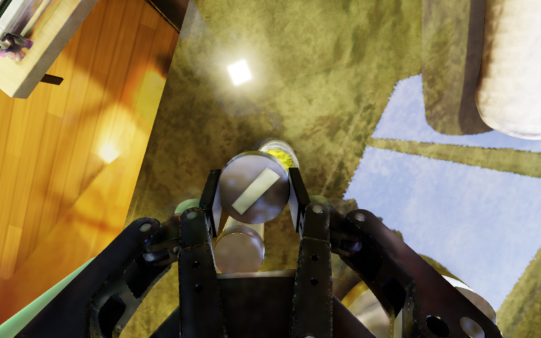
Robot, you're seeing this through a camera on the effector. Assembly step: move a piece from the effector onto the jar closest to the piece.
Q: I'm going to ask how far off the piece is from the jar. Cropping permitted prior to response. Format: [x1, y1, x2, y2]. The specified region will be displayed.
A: [180, 110, 310, 240]
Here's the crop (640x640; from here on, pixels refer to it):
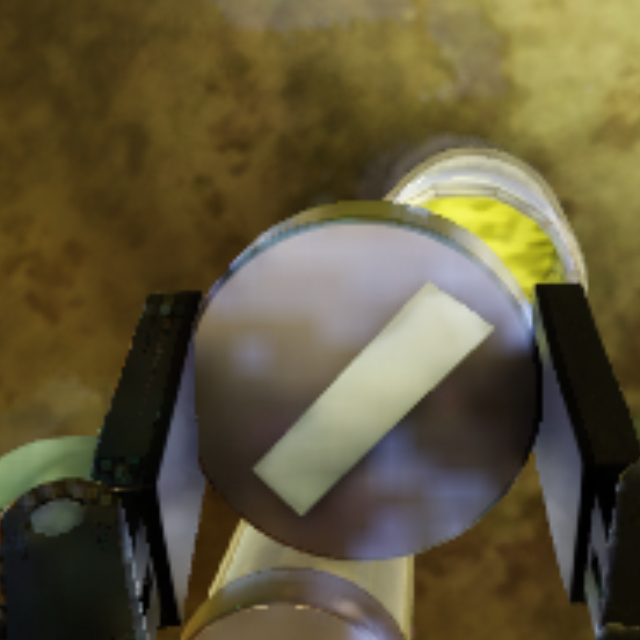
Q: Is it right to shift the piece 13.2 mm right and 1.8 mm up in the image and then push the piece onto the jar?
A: Yes. It's already straight, so go ahead.
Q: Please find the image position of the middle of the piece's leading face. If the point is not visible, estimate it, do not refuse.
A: (370, 367)
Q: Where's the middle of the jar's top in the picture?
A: (464, 308)
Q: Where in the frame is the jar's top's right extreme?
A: (587, 308)
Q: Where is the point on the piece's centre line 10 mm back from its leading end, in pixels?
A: (367, 388)
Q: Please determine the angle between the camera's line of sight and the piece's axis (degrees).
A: 16°
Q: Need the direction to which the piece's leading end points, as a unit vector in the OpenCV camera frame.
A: [-0.03, -0.20, 0.98]
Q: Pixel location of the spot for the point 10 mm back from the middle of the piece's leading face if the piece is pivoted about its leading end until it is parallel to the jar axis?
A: (364, 387)
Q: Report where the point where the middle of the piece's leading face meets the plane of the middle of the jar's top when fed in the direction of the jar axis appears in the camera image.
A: (383, 318)
